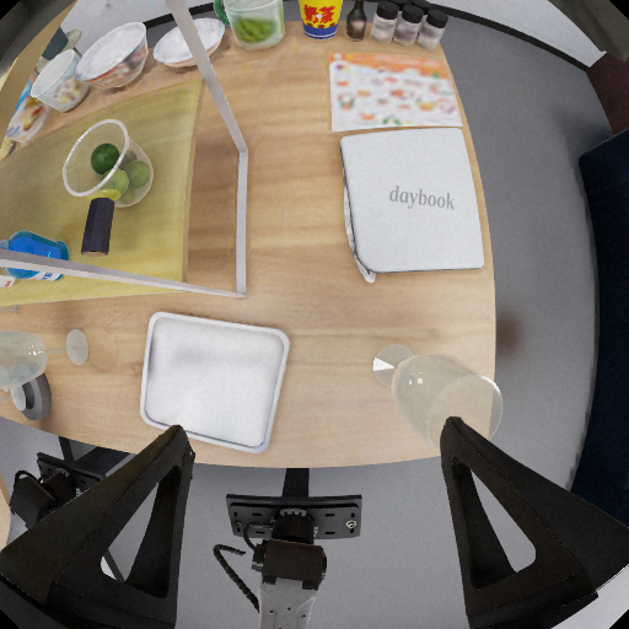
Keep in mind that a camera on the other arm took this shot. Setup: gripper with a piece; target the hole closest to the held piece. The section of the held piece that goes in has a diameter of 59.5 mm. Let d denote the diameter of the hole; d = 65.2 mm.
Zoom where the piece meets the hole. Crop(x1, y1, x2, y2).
crop(0, 340, 130, 470)
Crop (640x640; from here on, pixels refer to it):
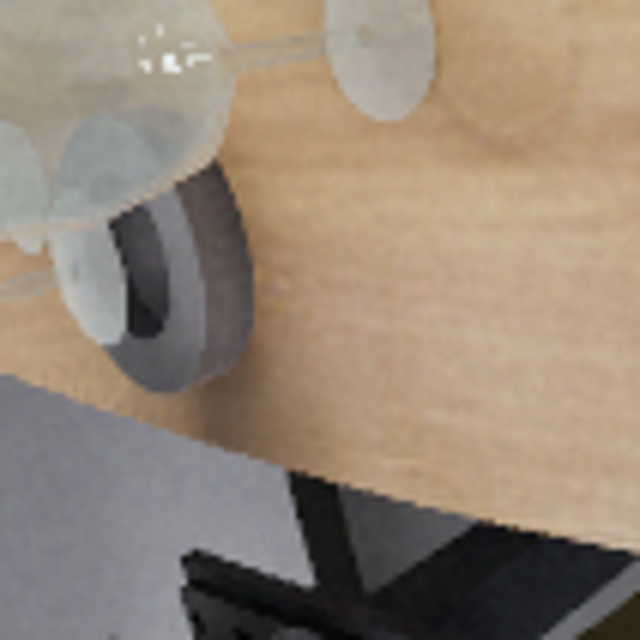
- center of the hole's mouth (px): (124, 257)
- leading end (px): (87, 267)
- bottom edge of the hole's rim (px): (150, 339)
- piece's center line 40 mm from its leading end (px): (9, 291)
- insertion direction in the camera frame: [0.00, -0.02, 1.00]
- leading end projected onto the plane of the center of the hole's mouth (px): (131, 254)
